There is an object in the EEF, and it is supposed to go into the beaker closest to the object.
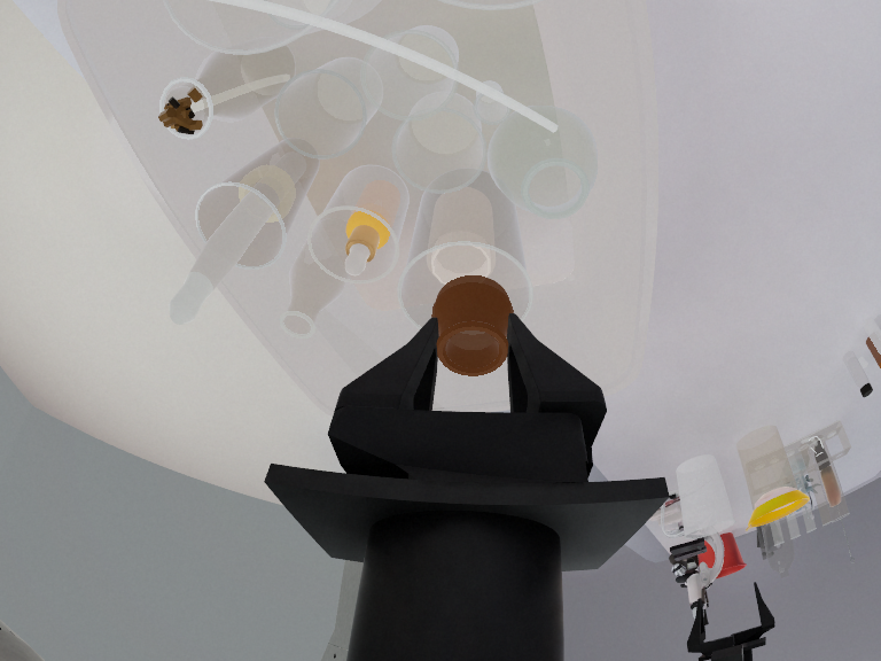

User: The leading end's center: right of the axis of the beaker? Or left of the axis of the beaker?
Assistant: right
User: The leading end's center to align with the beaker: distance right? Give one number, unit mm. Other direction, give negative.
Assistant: -4.1
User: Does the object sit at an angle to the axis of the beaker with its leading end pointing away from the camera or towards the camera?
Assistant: away
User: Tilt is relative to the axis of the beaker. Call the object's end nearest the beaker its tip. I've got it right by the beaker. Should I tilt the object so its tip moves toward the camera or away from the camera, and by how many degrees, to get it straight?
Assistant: Tip toward the camera, 6°
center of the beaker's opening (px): (465, 299)
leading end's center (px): (472, 306)
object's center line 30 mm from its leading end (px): (472, 346)
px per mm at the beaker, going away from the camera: 1.4
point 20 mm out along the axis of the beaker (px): (464, 326)
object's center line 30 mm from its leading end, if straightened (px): (472, 351)
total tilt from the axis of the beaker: 6 degrees
